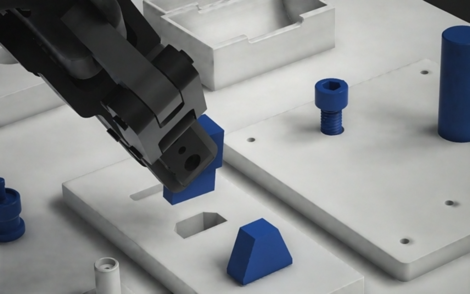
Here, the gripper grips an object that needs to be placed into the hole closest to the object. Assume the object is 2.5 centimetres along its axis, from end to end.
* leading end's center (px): [186, 191]
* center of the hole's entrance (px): [197, 223]
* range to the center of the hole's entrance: 56.1 cm
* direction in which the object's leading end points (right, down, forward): [-0.06, 0.83, 0.56]
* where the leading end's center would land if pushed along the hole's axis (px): [188, 229]

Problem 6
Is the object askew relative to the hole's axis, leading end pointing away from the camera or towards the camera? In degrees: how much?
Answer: 4 degrees away

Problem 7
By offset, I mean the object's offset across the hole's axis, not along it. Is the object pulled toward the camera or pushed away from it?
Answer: pulled

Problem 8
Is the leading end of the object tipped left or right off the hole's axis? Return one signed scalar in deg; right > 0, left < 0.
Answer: -5
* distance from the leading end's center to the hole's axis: 5.3 mm
